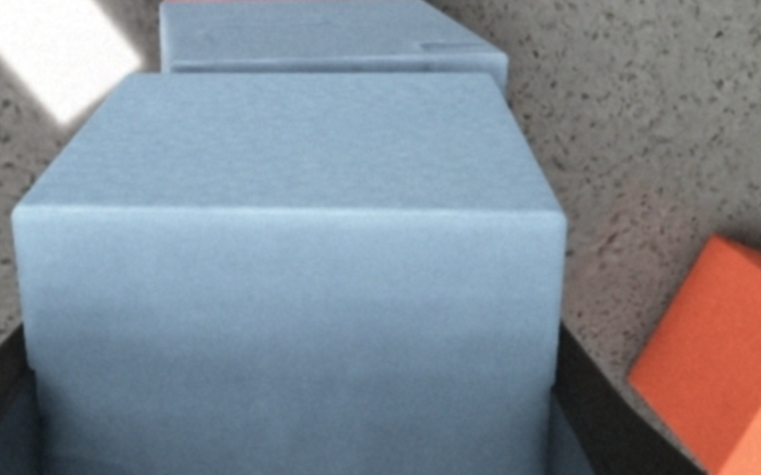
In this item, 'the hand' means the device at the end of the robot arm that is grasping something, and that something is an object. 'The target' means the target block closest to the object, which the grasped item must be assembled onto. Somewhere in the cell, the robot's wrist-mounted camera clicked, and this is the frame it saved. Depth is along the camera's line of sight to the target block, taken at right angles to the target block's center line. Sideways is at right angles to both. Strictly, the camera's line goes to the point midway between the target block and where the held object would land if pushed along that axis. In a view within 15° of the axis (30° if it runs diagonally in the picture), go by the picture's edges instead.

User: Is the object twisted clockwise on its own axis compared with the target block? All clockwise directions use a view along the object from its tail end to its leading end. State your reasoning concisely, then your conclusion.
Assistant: Across its leading end, its midline runs from [136, 240] to [484, 245]
Matched to the target block, that would run from [136, 235] to [483, 250]
So it's rolled about 2° counterclockwise
So: no

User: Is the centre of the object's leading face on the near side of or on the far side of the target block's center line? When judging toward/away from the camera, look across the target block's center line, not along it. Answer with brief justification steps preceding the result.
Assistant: Leading end at [307, 242], target block at [339, 215]
Gap along the axis ≈ 10.5 mm
Pushed straight on, it lands at [296, 217]
Its miss has a component of 16.5 px to the near side
Scale that way ≈ 5.35 px/mm
Offset = 16.5 / 5.35 = 3.1 mm
So: near side

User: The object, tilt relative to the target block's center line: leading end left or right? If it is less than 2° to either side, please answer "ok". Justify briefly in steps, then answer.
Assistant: Leading end at [307, 242]
50 mm back along its center line: [288, 430]
If it were straight, that would be at [384, 427]
The difference has a component of 87.7 px left
At about 8.96 px/mm, that's 87.7 / 8.96 = 9.8 mm
Its tail end leans asin(9.8 / 50) = 11° that way, so its leading end points right
So: right

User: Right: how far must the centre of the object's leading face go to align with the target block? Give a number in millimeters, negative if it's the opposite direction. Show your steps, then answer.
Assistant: Leading end at [307, 242], target block at [339, 215]
Gap along the axis ≈ 10.5 mm
Pushed straight on, it lands at [296, 217]
Its miss has a component of 38.9 px left
Scale that way ≈ 5.88 px/mm
Offset = 38.9 / 5.88 = 6.6 mm
So: +6.6
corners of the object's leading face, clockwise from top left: [124, 70], [493, 70], [476, 401], [146, 391]
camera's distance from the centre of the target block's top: 16.9 cm
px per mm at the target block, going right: 5.9
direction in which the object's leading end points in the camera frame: [0.09, -0.31, 0.95]
